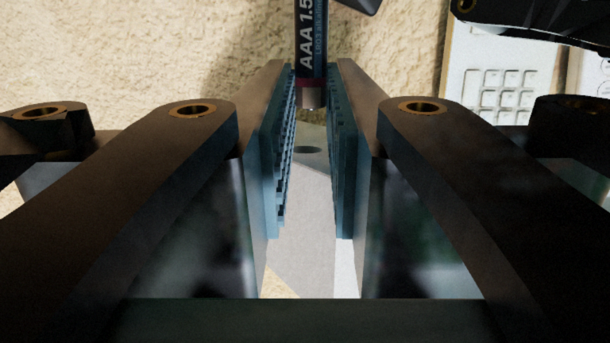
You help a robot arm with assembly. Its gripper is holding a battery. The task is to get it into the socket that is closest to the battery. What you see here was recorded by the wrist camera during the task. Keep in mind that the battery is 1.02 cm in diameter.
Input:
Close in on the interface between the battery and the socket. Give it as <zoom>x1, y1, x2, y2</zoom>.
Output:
<zoom>150, 0, 430, 280</zoom>
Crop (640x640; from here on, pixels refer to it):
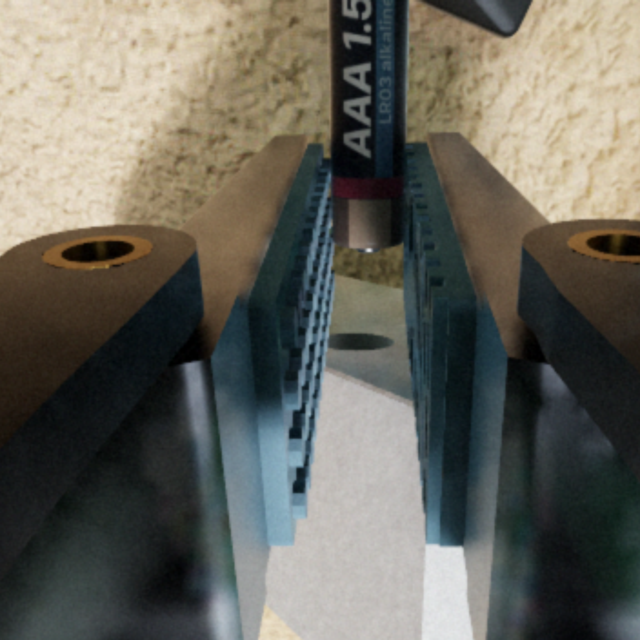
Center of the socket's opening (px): (354, 341)
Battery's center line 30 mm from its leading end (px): (368, 17)
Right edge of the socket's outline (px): (394, 342)
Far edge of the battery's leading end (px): (367, 244)
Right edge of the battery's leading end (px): (403, 251)
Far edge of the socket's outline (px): (355, 333)
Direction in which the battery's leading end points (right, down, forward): [0.00, 0.93, 0.36]
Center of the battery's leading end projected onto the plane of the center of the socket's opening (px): (366, 352)
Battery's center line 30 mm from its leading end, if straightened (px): (371, 20)
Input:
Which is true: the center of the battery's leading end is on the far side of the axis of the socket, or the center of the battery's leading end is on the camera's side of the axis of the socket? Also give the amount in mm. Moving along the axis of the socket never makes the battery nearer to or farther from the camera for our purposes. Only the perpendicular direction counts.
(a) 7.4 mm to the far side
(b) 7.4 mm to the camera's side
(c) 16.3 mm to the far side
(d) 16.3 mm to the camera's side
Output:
b
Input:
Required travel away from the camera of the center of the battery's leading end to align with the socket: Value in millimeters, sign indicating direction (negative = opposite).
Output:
7.4
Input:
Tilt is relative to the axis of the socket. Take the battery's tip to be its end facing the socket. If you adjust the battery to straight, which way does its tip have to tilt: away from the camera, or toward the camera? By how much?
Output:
Toward the camera, 5 degrees
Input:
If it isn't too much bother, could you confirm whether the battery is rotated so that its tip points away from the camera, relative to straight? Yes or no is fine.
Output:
Yes
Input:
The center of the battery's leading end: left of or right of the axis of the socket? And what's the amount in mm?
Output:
Right, 1.8 mm
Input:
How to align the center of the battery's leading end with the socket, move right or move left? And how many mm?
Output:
Left, 1.8 mm
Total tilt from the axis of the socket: 5 degrees
